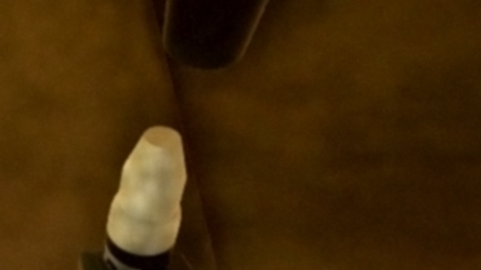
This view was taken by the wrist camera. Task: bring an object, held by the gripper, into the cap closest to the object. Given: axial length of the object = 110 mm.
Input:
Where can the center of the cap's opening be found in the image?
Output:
[202, 44]

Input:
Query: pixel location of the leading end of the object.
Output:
[162, 137]

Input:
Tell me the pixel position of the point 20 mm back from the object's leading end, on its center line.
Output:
[147, 205]

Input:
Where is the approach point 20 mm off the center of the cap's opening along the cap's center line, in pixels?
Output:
[180, 125]

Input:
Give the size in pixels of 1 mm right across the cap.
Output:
5.4

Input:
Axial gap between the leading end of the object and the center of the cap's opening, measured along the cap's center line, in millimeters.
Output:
21 mm

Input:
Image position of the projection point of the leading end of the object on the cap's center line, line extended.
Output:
[179, 130]

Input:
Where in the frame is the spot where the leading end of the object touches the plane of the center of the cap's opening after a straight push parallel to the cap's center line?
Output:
[184, 51]

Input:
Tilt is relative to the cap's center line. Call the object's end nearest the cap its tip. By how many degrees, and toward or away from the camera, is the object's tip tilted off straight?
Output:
6 degrees, away from the camera.

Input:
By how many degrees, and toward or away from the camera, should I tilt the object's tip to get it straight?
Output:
6 degrees, toward the camera.

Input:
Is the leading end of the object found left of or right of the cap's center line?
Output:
left

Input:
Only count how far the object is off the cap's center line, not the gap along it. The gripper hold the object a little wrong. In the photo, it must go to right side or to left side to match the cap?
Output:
Right side

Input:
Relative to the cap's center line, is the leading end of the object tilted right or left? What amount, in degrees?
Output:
1° left
